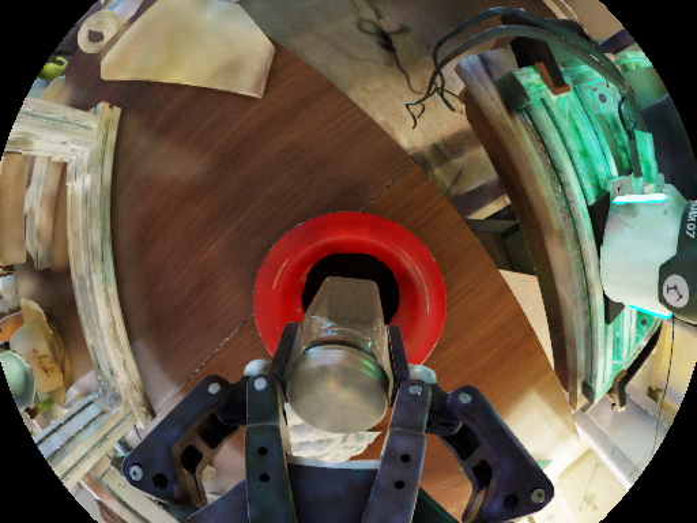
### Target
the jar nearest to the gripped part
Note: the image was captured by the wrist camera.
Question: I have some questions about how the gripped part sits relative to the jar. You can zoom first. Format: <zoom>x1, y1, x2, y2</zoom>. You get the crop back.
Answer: <zoom>230, 290, 390, 450</zoom>
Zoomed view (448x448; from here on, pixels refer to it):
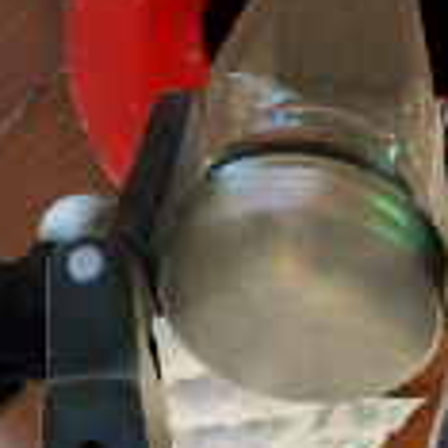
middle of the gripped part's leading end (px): (308, 268)
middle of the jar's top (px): (307, 251)
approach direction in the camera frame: [0.03, -0.15, 0.99]
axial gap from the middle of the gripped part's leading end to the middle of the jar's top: 4 mm
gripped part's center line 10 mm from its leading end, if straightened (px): (304, 307)
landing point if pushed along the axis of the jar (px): (310, 253)
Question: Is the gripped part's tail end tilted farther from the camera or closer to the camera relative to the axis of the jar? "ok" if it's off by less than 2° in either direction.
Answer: farther
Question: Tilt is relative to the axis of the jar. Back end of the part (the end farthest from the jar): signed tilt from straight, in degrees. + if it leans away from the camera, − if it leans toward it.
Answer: 6°
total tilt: 6°
